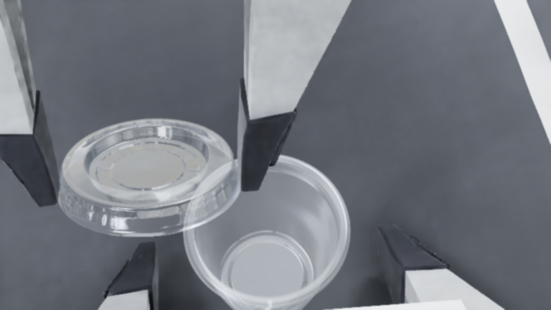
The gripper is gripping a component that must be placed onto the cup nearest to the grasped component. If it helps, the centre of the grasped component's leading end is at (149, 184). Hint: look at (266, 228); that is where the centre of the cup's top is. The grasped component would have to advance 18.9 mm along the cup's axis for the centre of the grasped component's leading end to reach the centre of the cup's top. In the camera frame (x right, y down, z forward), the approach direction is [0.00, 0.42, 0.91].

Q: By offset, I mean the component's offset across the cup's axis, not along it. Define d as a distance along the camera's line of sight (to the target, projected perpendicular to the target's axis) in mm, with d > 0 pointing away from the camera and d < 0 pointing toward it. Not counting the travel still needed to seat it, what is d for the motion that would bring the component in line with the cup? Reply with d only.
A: -6.8

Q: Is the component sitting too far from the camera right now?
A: Yes

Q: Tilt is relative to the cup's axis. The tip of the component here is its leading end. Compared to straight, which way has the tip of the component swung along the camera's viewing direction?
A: Toward the camera

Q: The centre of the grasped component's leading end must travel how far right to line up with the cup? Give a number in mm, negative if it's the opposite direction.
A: 29.3

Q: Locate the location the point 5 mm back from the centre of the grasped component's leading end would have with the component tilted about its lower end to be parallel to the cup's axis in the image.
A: (148, 176)

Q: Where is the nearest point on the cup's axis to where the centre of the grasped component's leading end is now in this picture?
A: (266, 200)

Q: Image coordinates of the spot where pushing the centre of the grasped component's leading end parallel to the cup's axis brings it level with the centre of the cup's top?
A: (153, 213)
